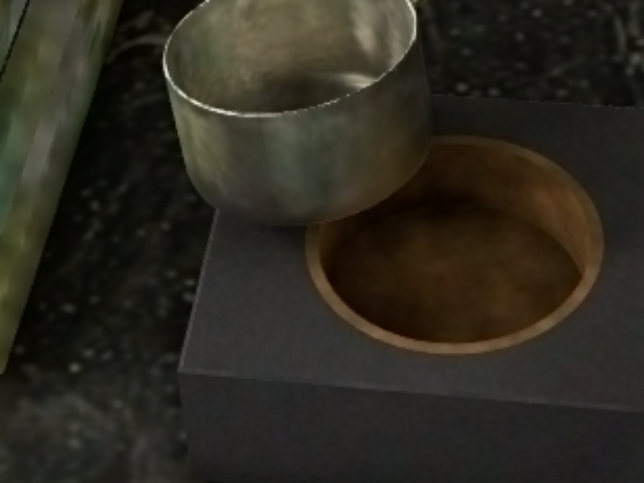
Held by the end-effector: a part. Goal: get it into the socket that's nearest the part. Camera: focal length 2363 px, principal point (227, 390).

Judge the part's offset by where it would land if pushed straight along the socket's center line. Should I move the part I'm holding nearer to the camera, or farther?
I should move it nearer.
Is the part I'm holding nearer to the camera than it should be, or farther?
It's farther than it should be.
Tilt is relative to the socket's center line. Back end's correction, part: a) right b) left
a
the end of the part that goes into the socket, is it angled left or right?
right
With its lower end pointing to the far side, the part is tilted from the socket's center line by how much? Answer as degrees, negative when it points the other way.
-9
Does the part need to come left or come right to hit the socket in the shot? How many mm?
Right, 24 mm
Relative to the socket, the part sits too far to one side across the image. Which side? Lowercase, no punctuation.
left
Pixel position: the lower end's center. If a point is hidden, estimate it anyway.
(311, 157)
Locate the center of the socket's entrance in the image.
(453, 240)
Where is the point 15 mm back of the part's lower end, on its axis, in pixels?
(297, 84)
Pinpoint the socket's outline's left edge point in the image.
(318, 245)
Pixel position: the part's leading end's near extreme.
(309, 231)
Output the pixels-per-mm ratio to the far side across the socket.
4.4
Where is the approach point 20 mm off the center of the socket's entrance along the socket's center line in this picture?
(453, 156)
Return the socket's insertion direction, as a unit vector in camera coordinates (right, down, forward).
[0.07, 0.63, 0.77]
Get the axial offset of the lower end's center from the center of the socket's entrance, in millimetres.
9
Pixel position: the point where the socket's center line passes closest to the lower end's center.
(453, 205)
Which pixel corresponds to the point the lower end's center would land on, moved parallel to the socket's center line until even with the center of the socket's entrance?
(313, 192)
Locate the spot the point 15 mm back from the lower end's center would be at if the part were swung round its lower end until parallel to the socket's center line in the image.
(307, 92)
